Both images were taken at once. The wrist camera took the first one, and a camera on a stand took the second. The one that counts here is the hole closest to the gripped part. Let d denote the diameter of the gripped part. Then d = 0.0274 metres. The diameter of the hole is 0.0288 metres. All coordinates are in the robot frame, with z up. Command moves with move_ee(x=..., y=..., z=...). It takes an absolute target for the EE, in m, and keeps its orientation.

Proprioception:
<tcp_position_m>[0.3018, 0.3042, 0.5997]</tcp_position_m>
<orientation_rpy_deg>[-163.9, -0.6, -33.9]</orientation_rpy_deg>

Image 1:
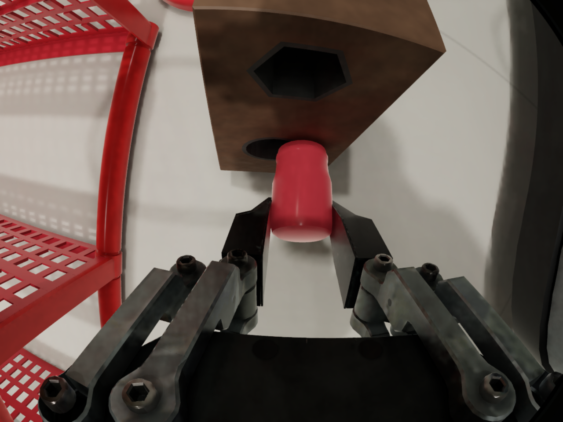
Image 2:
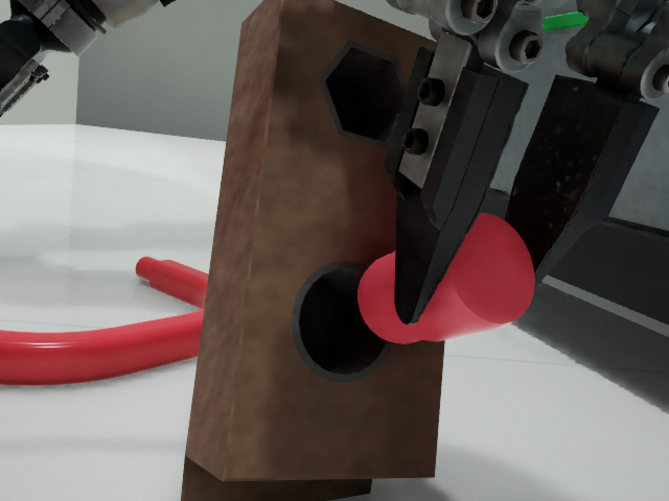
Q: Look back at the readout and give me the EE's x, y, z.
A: [0.3018, 0.3042, 0.5997]
